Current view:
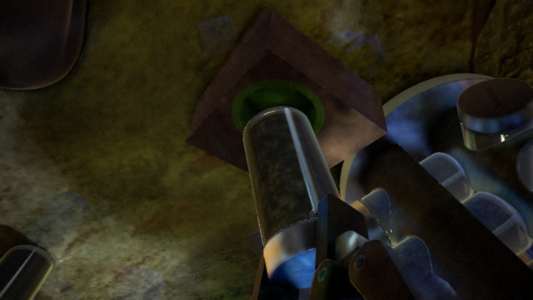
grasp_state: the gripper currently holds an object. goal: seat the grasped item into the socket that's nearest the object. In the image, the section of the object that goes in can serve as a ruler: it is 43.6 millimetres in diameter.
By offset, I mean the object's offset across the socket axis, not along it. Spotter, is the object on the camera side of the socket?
No
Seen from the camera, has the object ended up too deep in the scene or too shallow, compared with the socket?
Too deep
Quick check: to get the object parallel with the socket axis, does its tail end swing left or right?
left
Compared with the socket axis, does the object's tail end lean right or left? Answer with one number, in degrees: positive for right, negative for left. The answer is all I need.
+15.2
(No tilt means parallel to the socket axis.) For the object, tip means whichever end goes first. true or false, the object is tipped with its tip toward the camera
false
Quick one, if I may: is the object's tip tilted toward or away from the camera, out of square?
Away
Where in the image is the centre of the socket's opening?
(277, 116)
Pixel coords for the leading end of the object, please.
(276, 131)
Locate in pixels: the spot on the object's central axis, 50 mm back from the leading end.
(294, 194)
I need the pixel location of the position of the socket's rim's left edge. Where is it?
(239, 113)
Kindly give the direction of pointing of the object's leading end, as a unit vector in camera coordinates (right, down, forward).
[-0.18, -0.72, 0.67]
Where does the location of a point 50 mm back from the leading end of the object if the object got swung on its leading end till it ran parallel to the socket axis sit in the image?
(269, 198)
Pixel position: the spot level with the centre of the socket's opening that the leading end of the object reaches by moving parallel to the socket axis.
(276, 123)
